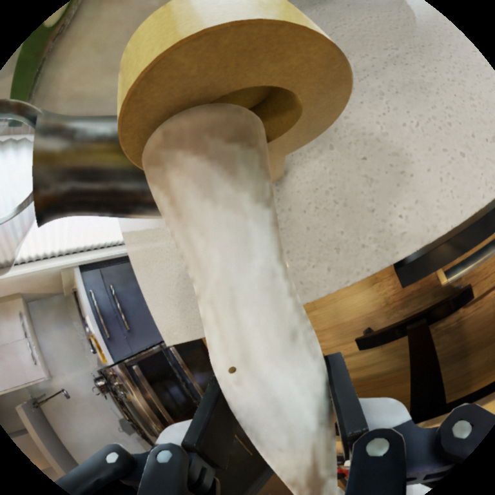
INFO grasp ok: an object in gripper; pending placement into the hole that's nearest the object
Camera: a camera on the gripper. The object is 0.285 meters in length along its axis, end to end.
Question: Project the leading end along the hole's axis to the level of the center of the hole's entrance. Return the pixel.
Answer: [197, 132]
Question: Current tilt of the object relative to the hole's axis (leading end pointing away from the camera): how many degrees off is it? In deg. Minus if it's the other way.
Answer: -2
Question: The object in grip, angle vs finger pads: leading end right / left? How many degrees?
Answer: 0°
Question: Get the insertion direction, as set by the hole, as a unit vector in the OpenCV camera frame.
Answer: [-0.29, -0.96, 0.03]
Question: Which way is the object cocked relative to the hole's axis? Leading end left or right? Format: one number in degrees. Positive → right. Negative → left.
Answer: 0
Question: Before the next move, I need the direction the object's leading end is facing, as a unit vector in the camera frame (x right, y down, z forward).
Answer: [-0.30, -0.95, 0.00]
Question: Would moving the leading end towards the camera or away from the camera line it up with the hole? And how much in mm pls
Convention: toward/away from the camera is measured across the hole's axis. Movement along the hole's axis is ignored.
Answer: 6.3 mm away
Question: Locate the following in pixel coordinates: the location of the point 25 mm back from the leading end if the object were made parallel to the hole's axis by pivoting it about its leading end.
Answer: [214, 194]
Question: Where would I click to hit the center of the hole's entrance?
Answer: [244, 126]
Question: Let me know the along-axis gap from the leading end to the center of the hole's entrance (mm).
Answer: 1.8
